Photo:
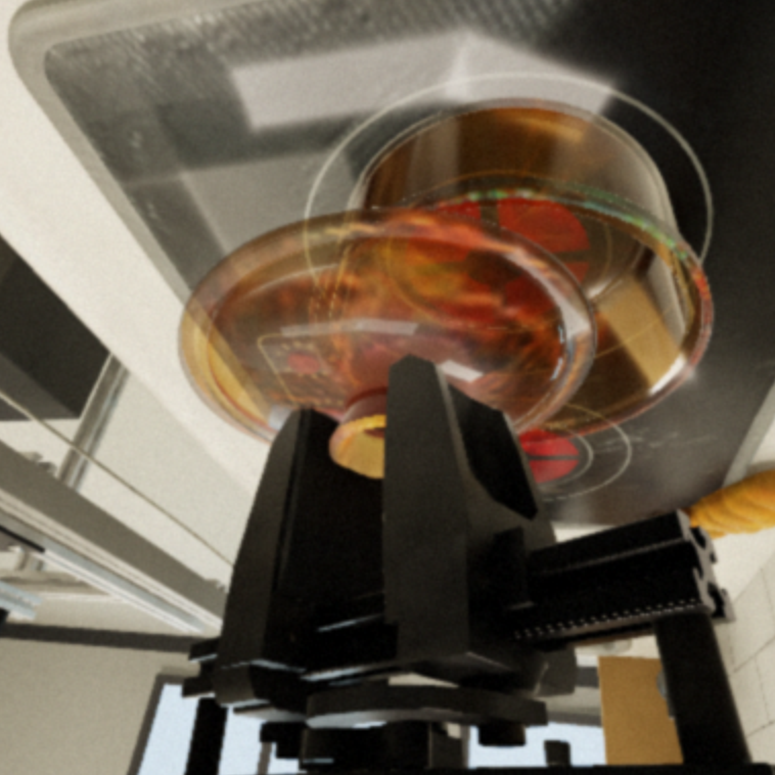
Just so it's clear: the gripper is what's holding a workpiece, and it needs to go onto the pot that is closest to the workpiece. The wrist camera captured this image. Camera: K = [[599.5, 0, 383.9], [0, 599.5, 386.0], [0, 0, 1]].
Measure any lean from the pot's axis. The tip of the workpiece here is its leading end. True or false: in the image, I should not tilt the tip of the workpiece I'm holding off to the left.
True
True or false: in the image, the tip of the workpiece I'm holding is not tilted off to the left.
False
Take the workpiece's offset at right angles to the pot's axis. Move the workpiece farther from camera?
Yes
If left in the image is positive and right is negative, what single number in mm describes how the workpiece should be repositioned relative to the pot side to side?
-24 mm
